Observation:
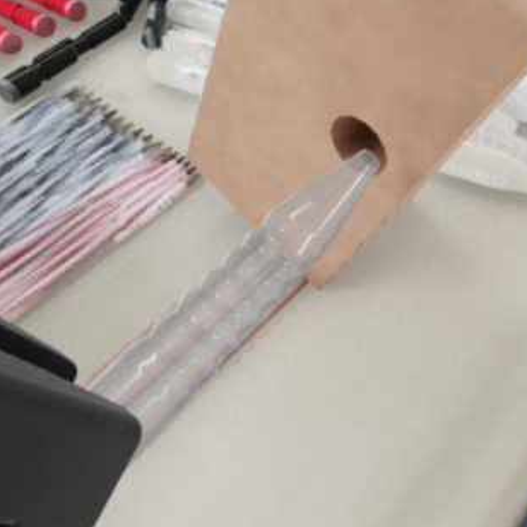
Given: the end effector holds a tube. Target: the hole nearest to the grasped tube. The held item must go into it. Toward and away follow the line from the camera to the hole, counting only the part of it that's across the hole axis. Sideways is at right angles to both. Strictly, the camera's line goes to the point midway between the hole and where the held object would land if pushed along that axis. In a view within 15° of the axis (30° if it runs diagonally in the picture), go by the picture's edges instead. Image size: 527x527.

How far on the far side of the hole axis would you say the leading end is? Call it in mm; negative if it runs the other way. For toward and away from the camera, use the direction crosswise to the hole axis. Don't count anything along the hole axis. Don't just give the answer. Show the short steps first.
Leading end at (370,158), hole at (358,146)
Gap along the axis ≈ 4.8 mm
Pushed straight in, it lands at (388,142)
Its miss has a component of 25.6 px closer to the camera
Scale that way ≈ 3.76 px/mm
Offset = 25.6 / 3.76 = 6.8 mm
So: -6.8
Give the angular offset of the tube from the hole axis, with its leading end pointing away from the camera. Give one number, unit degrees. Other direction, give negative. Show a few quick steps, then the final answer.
If it were straight, the tube would be seen about 54° from end-on
It's seen about 58° from end-on
Its rear end leans 58 - 54 = 4° farther from the camera, so its leading end points closer to the camera
So: -4
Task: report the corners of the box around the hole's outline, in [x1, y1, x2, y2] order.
[331, 116, 386, 176]
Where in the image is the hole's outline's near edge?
(374,131)
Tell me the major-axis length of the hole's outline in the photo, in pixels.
71
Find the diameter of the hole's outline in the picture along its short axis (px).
42
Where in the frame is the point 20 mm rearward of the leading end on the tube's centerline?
(284,246)
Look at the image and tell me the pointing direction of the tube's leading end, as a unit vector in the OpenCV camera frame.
[0.58, -0.62, 0.53]
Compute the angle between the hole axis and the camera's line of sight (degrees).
54
